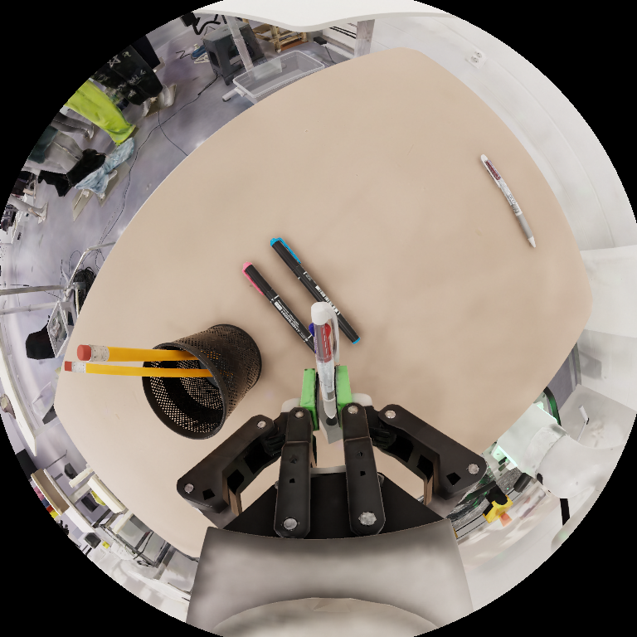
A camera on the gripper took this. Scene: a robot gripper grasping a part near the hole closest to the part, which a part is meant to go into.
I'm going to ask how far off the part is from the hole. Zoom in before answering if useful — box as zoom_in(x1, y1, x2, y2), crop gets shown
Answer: zoom_in(270, 360, 370, 460)
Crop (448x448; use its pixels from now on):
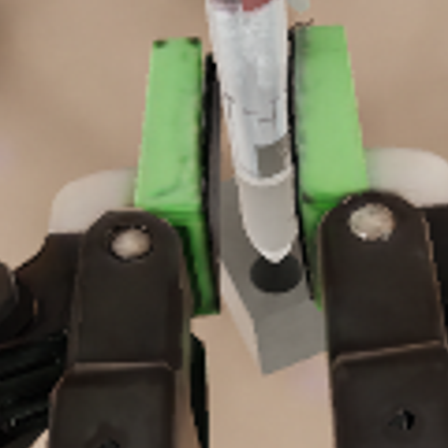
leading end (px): (275, 255)
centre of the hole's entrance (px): (276, 272)
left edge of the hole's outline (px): (249, 276)
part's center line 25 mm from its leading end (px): (270, 212)
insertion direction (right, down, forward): [0.12, 0.86, 0.50]
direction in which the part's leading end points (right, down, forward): [0.09, 0.70, 0.71]
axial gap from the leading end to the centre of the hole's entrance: 2 mm
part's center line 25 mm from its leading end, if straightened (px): (265, 184)
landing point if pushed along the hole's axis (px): (276, 260)

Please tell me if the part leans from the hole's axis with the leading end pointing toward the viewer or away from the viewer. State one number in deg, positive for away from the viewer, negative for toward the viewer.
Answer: 15

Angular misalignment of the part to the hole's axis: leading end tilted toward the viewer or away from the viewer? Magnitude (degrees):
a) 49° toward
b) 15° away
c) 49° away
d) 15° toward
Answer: b

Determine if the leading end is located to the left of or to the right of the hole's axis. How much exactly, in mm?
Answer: 0 mm

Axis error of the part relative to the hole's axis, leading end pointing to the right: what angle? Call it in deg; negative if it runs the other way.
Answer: 0

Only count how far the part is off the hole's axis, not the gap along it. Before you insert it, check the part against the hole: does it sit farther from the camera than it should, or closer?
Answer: Farther
